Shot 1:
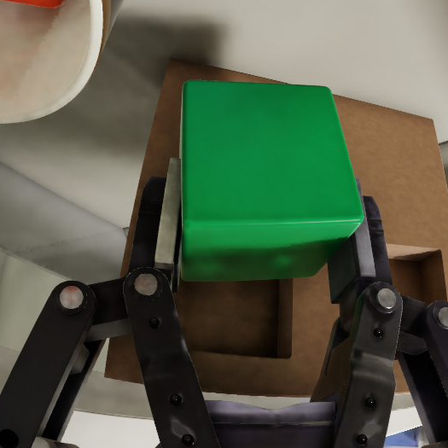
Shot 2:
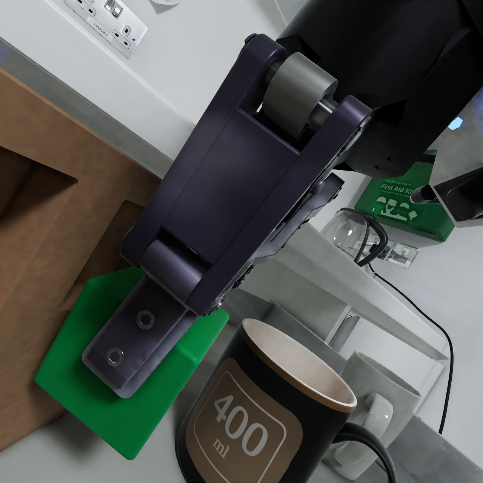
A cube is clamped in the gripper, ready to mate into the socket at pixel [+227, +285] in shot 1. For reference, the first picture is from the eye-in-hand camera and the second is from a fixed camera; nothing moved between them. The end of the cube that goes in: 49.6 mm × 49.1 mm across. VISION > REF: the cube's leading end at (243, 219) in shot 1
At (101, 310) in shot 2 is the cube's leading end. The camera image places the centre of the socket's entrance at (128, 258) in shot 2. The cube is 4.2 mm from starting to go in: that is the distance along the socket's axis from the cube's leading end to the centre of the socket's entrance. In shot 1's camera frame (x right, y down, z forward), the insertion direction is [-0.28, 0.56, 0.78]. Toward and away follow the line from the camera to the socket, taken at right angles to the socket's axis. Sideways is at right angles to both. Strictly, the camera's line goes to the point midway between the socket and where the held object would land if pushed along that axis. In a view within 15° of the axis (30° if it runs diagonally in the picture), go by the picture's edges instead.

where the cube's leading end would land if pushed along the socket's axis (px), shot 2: (94, 305)
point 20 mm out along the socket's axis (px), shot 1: (239, 271)
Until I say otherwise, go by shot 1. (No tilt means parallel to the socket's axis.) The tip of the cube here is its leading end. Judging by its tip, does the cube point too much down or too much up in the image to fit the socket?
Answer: down
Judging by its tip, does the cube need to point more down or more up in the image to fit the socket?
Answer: up
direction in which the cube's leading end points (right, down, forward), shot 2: [-0.82, -0.56, 0.11]
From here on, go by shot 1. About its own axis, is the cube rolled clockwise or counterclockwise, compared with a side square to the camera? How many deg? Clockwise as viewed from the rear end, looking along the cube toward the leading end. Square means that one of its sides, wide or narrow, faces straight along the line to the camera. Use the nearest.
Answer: counterclockwise, 21°
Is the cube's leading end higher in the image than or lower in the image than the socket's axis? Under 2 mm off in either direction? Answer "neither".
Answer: higher
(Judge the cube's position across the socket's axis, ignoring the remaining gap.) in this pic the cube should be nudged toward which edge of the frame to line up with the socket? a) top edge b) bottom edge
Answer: b
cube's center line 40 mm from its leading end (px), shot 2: (171, 364)
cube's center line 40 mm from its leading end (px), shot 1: (261, 162)
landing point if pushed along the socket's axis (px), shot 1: (241, 223)
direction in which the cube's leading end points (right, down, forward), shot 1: [-0.18, 0.60, 0.78]
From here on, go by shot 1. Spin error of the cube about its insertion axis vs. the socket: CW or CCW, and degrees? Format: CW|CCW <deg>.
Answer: CCW 9
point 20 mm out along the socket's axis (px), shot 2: (161, 281)
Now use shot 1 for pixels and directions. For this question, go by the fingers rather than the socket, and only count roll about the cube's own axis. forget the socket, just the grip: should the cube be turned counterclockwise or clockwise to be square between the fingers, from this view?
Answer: clockwise
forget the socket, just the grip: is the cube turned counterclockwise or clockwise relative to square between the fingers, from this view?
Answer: counterclockwise
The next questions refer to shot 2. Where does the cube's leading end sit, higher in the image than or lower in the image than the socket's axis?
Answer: lower
